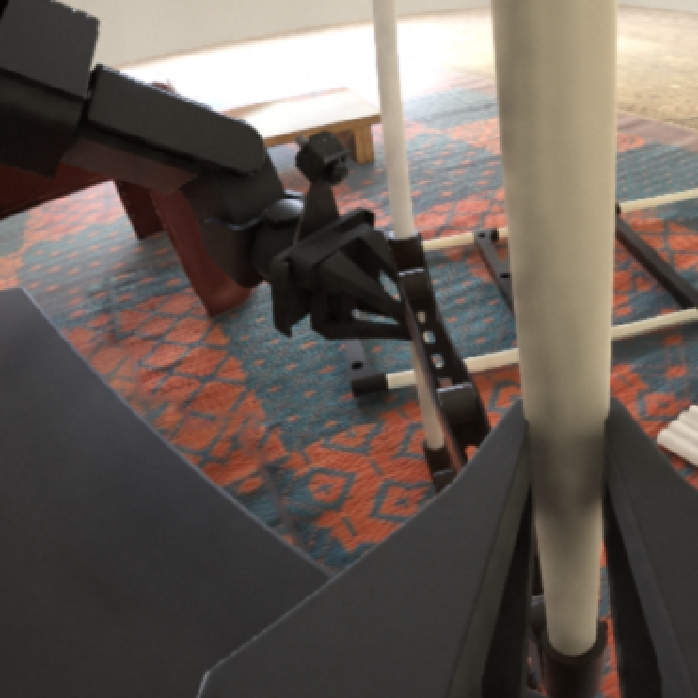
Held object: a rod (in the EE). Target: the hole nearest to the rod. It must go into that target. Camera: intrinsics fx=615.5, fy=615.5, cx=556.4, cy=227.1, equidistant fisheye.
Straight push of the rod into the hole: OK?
Not yet. Swing the rod's back end 7° away from the viewer, pivoting on its leading end. Then push it straight in.
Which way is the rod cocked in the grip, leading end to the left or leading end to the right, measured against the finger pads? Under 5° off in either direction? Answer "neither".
neither
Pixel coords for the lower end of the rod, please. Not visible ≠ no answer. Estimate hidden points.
(572, 634)
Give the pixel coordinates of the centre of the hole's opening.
(573, 637)
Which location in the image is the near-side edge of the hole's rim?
(573, 657)
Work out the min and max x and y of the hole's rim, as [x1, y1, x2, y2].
[550, 618, 597, 657]
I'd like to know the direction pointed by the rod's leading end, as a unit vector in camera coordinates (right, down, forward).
[0.03, 0.85, 0.53]
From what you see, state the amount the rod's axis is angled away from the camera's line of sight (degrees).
20
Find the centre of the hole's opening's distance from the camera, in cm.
19.0 cm
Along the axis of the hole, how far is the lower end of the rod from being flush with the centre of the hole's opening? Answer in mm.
1.7 mm
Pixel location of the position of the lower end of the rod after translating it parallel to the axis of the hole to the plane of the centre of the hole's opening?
(572, 637)
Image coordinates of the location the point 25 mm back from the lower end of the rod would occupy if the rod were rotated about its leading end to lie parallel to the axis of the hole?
(573, 592)
